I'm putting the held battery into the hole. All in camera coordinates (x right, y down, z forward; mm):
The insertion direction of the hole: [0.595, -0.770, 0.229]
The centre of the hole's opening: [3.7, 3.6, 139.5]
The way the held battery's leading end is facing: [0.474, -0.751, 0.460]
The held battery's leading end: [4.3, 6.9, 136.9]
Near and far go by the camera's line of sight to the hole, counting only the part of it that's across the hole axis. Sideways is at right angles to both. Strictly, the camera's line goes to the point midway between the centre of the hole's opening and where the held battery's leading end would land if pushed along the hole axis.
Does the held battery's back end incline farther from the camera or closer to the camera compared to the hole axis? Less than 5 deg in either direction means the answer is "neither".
closer

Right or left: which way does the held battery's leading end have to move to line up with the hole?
left

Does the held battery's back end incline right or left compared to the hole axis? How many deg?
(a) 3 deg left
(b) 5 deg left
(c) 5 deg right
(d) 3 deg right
c

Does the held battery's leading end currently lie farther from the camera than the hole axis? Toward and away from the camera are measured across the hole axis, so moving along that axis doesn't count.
no
